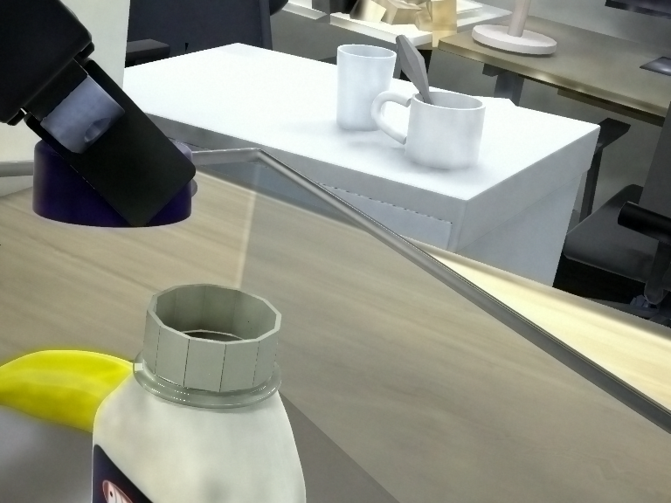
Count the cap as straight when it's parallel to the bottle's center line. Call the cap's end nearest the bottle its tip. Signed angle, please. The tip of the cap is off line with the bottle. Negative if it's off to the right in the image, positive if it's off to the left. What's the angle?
-3.1°
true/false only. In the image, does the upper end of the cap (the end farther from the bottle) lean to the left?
true
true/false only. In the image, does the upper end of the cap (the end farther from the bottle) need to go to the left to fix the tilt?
false
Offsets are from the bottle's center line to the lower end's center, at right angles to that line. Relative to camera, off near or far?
Far
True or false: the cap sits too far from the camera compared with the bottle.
True
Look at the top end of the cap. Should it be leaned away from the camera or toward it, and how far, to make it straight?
Toward the camera, 8.7 degrees
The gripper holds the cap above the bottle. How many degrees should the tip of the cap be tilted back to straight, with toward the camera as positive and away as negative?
-8.7°
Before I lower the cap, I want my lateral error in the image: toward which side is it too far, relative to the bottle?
The left.
